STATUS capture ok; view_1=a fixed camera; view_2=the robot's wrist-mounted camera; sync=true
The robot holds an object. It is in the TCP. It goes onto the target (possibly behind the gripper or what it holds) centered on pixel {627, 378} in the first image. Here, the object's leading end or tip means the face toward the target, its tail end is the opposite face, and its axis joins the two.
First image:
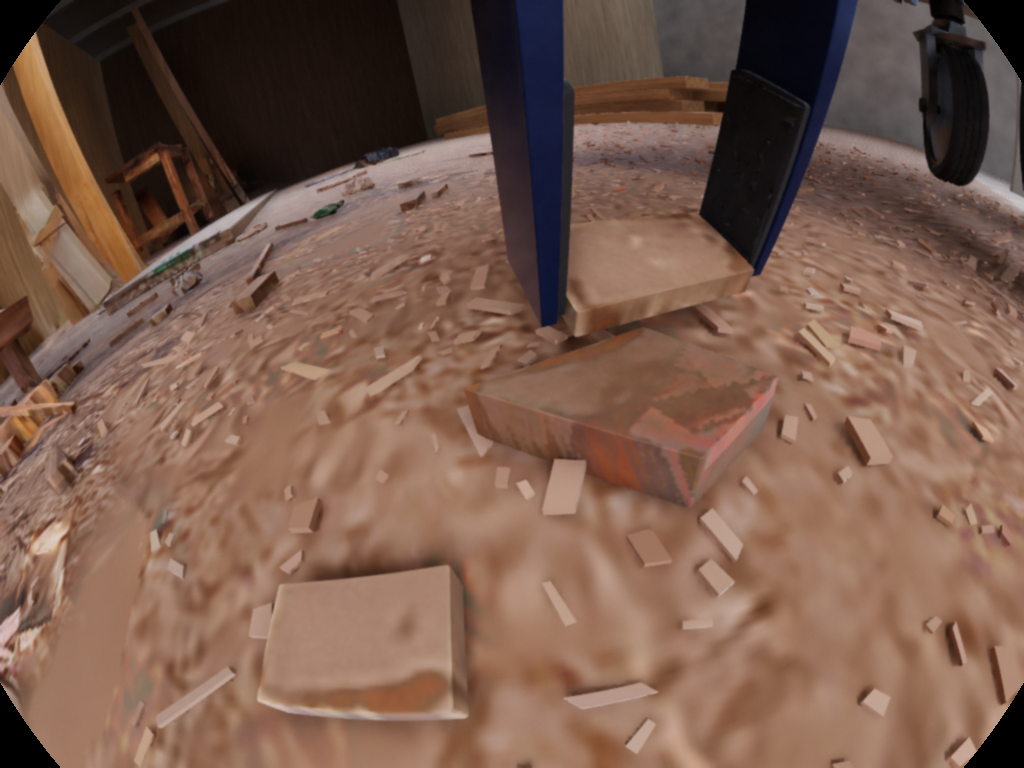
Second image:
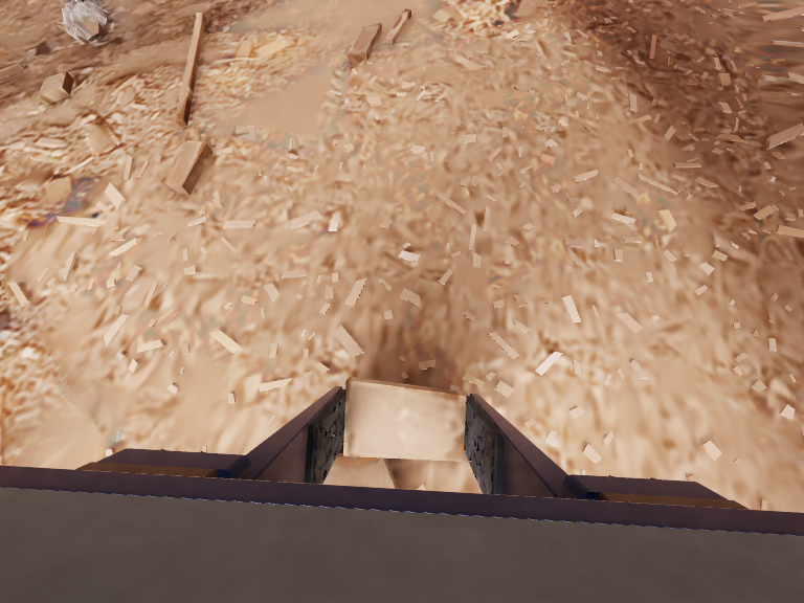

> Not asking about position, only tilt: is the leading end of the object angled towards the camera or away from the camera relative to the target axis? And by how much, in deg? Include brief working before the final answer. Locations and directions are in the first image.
Leading end at (639, 270)
10 mm back along its center line: (644, 240)
If it were straight, that would be at (637, 235)
The difference has a component of 3.1 px towards the camera
At about 1.19 px/mm, that's 3.1 / 1.19 = 2.6 mm
Its tail end leans asin(2.6 / 10) = 15° that way, so its leading end points away from the camera
=> away, 15°

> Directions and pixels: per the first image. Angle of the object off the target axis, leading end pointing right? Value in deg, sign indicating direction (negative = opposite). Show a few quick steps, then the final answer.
Leading end at (639, 270)
10 mm back along its center line: (644, 240)
If it were straight, that would be at (637, 235)
The difference has a component of 6.6 px right
At about 3.79 px/mm, that's 6.6 / 3.79 = 1.7 mm
Its tail end leans asin(1.7 / 10) = 10° that way, so its leading end points left
=> -10

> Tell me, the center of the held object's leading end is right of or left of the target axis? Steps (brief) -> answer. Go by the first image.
Leading end at (639, 270), target at (627, 378)
Gap along the axis ≈ 5.9 mm
Pushed straight on, it lands at (639, 289)
Its miss has a component of 12.7 px right
Scale that way ≈ 4.15 px/mm
Offset = 12.7 / 4.15 = 3.1 mm
=> right

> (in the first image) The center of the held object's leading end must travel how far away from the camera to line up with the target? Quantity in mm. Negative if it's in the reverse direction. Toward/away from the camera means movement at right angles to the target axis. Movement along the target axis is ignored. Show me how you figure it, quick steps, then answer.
The first image: leading end at (639, 270), target at (627, 378)
The second image: leading end at (405, 414), target at (351, 492)
Let g be the gap along the axis, d the offset away from the first image's camera, and s the offset to the right in the first image
s ≈ 3.1 mm
In the first image it looks 29.6 mm out along the axis: 0.79 g + 0.61 d - 0.01 s = 29.6
In the second image it looks -38.2 mm out along the axis: 0.22 g - 0.95 d - 0.23 s = -38.2
Solving: g = 6.0 mm, d = 40.8 mm
=> -40.8
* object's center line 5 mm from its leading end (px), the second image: (404, 418)
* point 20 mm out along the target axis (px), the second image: (342, 501)
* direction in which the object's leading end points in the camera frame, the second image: [0.02, 0.07, 1.00]
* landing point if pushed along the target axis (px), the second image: (405, 415)
